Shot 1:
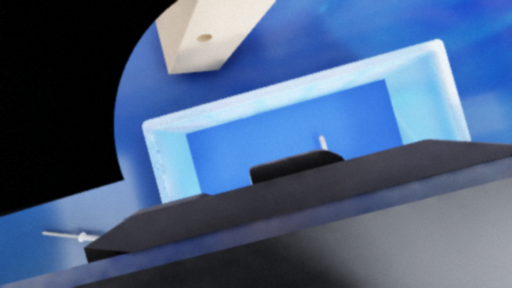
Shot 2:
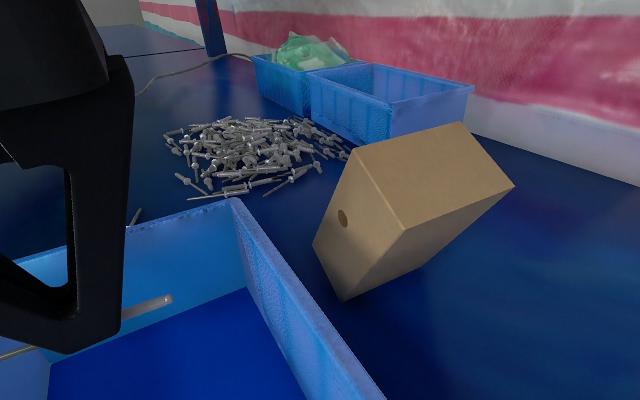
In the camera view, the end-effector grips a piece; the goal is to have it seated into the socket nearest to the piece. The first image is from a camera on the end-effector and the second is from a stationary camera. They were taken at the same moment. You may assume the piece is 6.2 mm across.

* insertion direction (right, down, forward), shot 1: [-0.25, -0.97, 0.01]
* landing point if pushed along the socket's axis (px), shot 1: (217, 37)
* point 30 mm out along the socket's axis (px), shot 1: (219, 98)
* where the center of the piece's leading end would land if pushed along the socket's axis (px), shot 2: (350, 232)
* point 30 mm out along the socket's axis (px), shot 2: (273, 242)
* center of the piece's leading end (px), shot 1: (251, 170)
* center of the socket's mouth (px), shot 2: (342, 218)
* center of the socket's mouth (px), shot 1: (204, 38)
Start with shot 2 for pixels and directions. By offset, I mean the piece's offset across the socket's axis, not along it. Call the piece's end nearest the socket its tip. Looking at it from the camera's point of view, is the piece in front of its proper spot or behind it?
front
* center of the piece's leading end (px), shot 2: (173, 297)
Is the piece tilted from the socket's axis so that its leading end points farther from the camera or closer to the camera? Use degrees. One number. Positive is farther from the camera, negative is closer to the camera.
0.5
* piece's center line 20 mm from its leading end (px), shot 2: (102, 322)
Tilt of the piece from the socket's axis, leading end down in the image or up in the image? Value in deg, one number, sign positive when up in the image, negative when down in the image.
-0.9
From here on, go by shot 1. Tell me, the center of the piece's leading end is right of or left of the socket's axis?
right
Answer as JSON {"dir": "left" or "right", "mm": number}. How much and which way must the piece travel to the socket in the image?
{"dir": "left", "mm": 6}
